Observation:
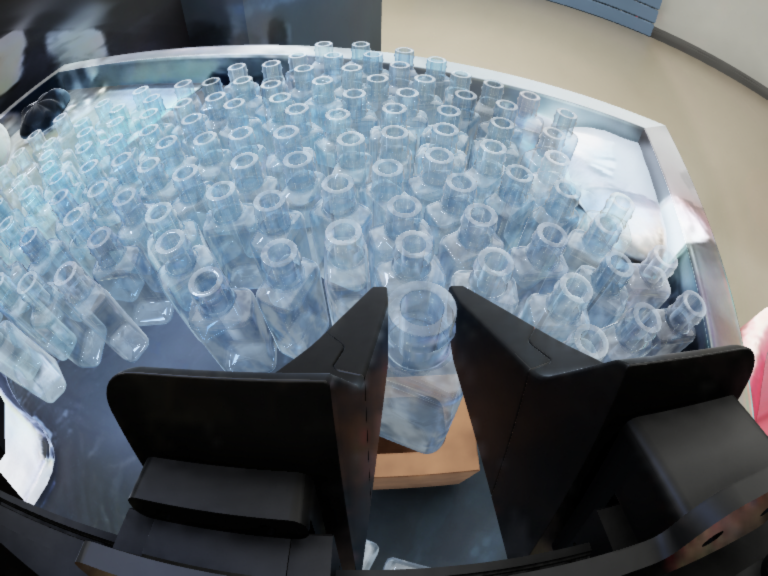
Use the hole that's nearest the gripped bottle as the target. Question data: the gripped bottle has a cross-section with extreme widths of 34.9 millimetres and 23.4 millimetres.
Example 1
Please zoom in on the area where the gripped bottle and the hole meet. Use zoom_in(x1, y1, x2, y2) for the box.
zoom_in(290, 290, 520, 520)
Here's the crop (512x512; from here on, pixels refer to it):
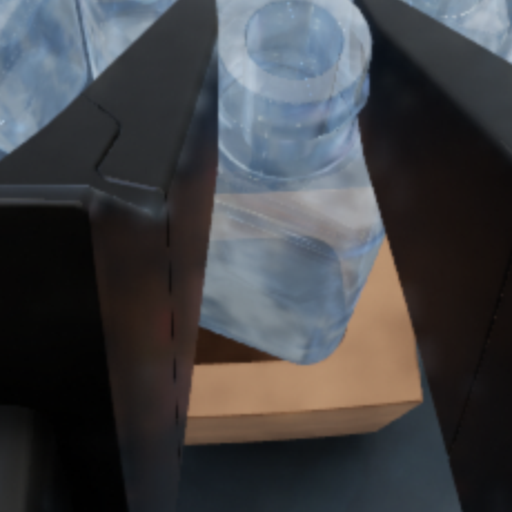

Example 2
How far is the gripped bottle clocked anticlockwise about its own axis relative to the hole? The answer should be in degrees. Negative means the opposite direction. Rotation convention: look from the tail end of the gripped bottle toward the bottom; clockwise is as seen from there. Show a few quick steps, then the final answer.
Across its bottom, its midline runs from (180, 260) to (343, 324)
Matched to the hole, that would run from (171, 296) to (348, 286)
So it's rolled about 27° clockwise
Answer: -27

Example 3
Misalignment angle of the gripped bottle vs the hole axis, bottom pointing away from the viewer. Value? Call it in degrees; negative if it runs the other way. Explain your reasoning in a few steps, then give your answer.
If it were straight, the gripped bottle would be seen about 16° from end-on
It's seen about 21° from end-on
Its tail end leans 21 - 16 = 5° away from the viewer, so its bottom points toward the viewer
Answer: -5

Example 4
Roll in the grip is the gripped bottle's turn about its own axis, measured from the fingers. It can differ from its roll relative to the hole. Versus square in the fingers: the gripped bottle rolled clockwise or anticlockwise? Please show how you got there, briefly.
Across its bottom, its midline runs from (180, 260) to (343, 324)
Square in the fingers, that would run from (171, 294) to (349, 288)
So it's rolled about 25° clockwise
Answer: clockwise

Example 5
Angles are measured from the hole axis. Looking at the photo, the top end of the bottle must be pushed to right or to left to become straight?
right

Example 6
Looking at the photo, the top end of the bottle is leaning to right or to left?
left
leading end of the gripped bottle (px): (260, 292)
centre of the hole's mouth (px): (250, 299)
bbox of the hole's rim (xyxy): [155, 236, 347, 364]
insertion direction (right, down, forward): [-0.02, 0.58, 0.82]
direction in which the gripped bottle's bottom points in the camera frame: [0.00, 0.64, 0.77]
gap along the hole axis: 5.2 mm
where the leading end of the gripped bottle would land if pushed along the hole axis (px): (258, 299)
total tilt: 5°
